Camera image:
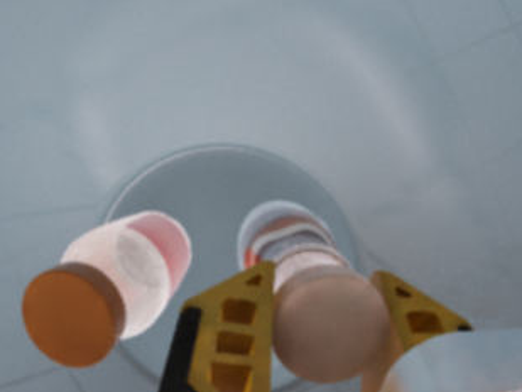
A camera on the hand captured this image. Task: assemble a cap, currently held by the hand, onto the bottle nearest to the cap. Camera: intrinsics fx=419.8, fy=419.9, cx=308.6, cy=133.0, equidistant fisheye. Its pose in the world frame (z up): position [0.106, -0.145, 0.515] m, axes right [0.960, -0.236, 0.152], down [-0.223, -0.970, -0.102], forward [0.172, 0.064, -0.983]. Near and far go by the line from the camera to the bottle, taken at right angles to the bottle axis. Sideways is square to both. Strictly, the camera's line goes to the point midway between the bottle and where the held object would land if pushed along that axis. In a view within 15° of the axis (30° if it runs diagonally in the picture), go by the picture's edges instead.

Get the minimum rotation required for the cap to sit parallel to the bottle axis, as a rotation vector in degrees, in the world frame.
[0, 2, 0]
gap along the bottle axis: 18.0 mm

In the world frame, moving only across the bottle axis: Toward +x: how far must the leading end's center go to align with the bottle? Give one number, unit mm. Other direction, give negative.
0.0
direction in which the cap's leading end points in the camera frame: [-0.13, 0.09, 0.99]
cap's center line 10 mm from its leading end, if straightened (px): x=331, y=328
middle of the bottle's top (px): x=315, y=303

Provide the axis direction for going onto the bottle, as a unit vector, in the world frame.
[0.00, 0.00, -1.00]
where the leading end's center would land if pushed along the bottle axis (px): x=315, y=302
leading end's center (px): x=325, y=318
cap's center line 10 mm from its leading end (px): x=330, y=328

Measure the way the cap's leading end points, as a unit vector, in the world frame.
[0.03, 0.01, -1.00]
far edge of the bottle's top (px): x=337, y=338
